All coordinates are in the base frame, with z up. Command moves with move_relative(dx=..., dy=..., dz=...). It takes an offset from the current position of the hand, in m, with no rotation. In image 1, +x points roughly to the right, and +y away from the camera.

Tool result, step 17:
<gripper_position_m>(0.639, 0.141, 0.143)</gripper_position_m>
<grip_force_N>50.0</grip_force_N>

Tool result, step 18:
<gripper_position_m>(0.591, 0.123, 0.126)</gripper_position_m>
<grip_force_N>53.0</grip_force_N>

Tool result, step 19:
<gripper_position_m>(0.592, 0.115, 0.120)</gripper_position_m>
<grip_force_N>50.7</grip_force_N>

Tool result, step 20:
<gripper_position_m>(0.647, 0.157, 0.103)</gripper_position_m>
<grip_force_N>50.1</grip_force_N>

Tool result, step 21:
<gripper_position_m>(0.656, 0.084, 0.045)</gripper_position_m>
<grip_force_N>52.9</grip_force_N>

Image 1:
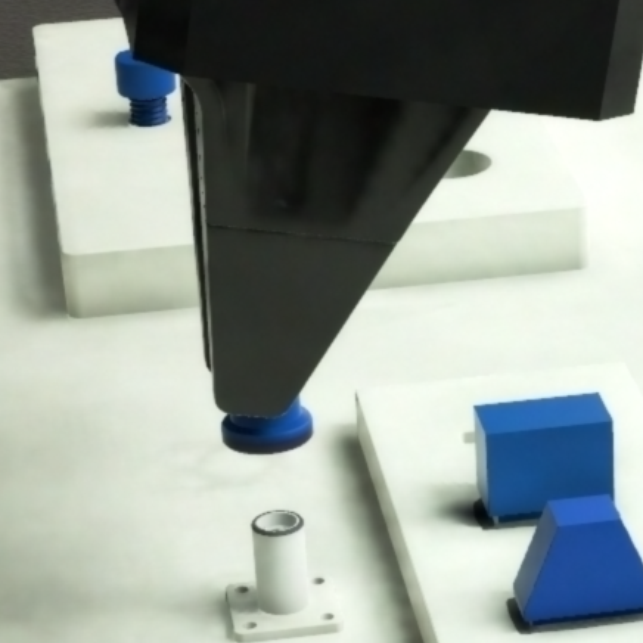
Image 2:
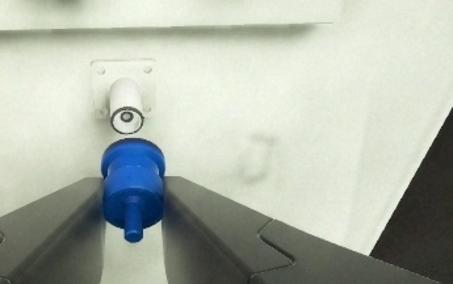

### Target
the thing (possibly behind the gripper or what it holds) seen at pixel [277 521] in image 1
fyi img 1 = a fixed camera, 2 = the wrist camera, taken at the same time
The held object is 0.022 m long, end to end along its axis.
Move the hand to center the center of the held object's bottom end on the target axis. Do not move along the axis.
move_relative(dx=0.000, dy=0.001, dz=0.000)
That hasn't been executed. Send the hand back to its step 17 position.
move_relative(dx=-0.017, dy=0.057, dz=0.098)
